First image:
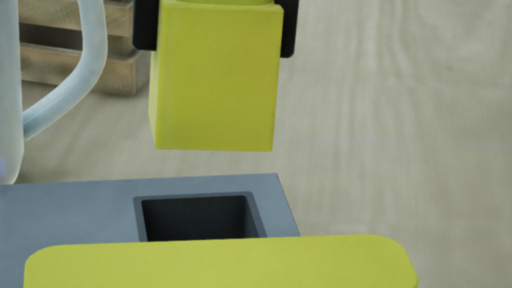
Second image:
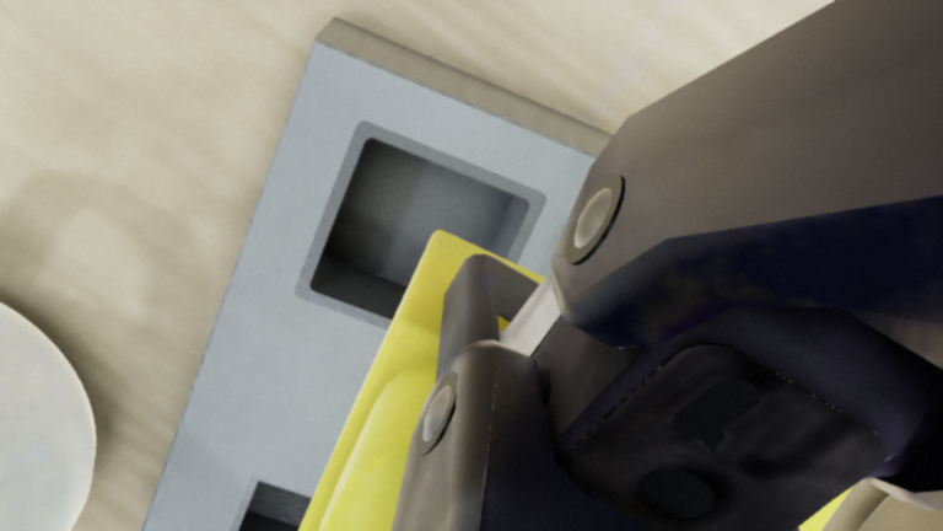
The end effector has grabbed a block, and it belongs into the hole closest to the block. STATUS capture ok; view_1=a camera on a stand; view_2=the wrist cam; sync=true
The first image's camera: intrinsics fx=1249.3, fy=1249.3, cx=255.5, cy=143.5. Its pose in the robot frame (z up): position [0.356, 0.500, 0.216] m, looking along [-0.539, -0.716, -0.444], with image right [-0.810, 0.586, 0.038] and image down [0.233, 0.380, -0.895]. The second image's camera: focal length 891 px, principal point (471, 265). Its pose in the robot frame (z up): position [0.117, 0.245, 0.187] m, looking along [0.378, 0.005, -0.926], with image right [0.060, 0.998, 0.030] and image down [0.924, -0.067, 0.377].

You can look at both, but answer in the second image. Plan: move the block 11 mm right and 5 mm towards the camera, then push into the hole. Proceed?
No. That move goes the wrong way. Tilt the block's back end 5 deg right and 6 deg away from the camera, pivoting on its leading end. Shift the block 11 mm left and 5 mm towards the camera. Then push it straight in.
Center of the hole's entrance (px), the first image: (200, 224)
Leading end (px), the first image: (208, 131)
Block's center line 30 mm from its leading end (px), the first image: (215, 24)
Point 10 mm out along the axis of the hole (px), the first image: (200, 194)
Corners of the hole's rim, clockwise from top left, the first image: (140, 199), (245, 195), (263, 249), (150, 255)
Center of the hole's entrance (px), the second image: (418, 246)
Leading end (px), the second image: (487, 359)
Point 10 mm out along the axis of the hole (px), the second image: (416, 266)
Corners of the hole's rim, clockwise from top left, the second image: (367, 135), (532, 201), (464, 346), (307, 289)
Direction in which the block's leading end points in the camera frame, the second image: [0.06, -0.28, 0.96]
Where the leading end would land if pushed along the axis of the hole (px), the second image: (478, 268)
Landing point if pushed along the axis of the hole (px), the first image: (205, 245)
